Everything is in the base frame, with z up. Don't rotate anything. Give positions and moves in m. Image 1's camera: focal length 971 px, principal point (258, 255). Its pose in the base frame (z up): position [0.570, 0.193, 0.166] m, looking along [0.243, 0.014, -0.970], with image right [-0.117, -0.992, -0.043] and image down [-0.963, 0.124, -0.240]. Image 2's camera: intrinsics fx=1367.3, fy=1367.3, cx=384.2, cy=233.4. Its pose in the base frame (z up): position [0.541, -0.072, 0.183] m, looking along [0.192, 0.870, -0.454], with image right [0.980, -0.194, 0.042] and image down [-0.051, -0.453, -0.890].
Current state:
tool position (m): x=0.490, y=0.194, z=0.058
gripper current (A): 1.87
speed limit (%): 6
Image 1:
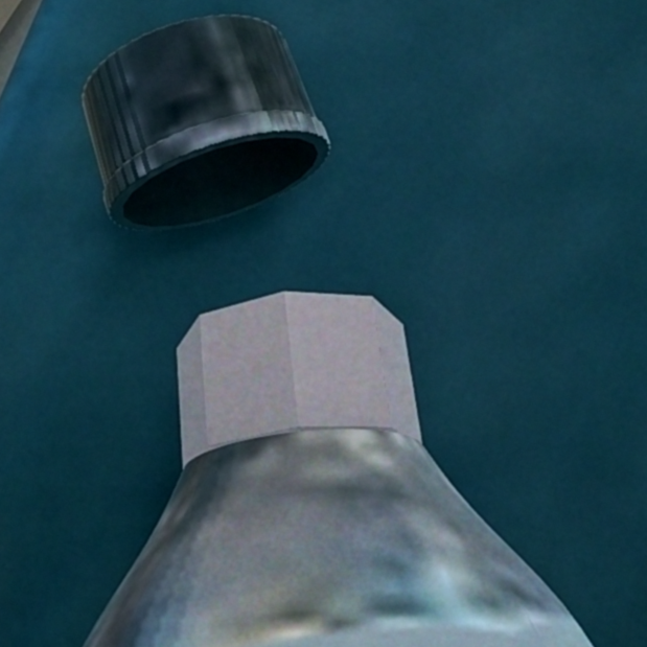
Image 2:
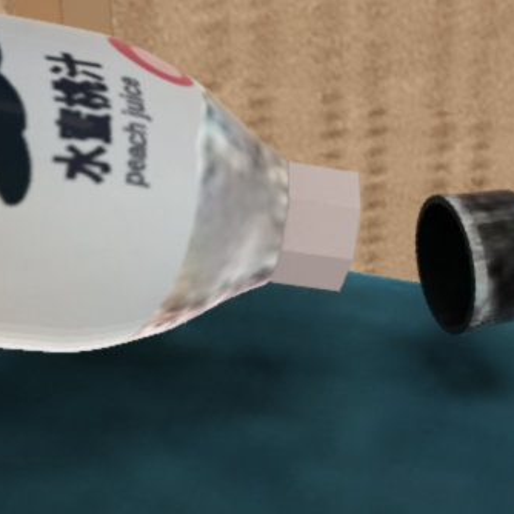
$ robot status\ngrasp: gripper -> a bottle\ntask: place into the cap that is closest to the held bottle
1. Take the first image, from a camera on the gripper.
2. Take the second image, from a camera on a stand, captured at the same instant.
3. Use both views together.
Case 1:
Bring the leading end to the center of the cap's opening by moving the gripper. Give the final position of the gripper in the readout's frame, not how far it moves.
x=0.515, y=0.201, z=0.044

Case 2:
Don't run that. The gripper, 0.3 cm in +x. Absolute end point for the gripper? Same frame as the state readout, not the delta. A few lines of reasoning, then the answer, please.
Now at x=0.490, y=0.194, z=0.058
Move by x=0.003, y=0.000, z=0.000
x: 0.490 + 0.003 = 0.493
y: 0.194 + 0.000 = 0.194
z: 0.058 + 0.000 = 0.058
So: x=0.493, y=0.194, z=0.058
